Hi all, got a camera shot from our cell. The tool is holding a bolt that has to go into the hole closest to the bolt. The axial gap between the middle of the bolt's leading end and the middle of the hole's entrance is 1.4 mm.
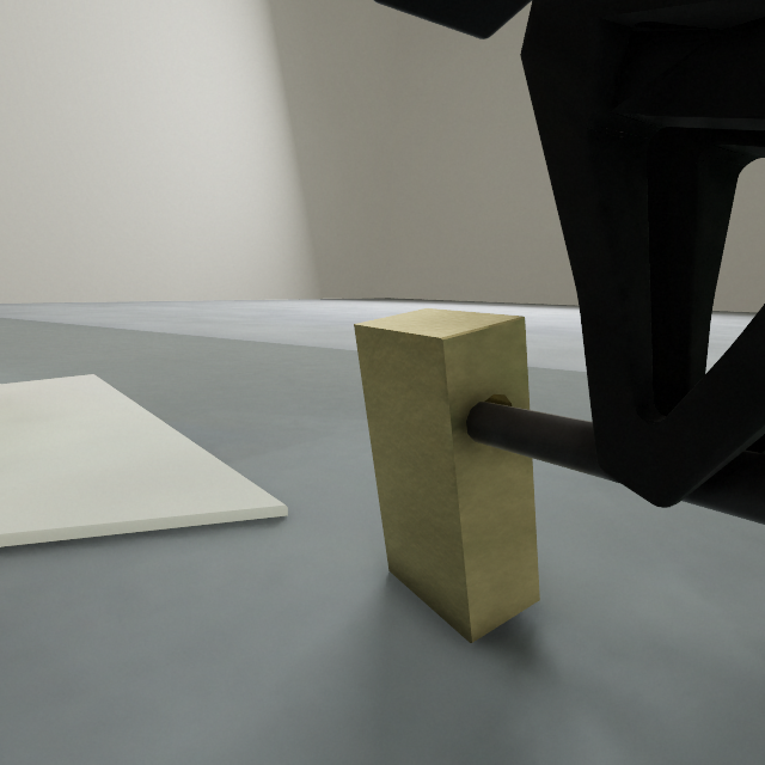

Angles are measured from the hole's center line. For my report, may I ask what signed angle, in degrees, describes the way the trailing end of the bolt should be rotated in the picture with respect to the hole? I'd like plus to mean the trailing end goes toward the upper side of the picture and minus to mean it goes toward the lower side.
-4°

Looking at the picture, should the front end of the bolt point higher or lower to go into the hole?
higher

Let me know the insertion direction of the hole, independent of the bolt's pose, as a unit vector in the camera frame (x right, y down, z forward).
[-0.52, -0.17, 0.84]

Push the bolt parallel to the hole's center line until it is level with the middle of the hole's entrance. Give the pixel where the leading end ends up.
(478, 420)

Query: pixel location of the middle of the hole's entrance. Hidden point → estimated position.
(495, 417)

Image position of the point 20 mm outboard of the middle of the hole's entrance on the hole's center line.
(553, 435)

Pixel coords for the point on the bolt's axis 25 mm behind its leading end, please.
(558, 440)

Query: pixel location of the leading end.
(481, 421)

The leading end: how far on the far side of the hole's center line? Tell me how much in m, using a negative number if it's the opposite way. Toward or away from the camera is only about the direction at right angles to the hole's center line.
-0.0056

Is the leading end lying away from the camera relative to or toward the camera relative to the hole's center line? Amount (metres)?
0.0056 m toward

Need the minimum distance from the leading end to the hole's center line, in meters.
0.0061
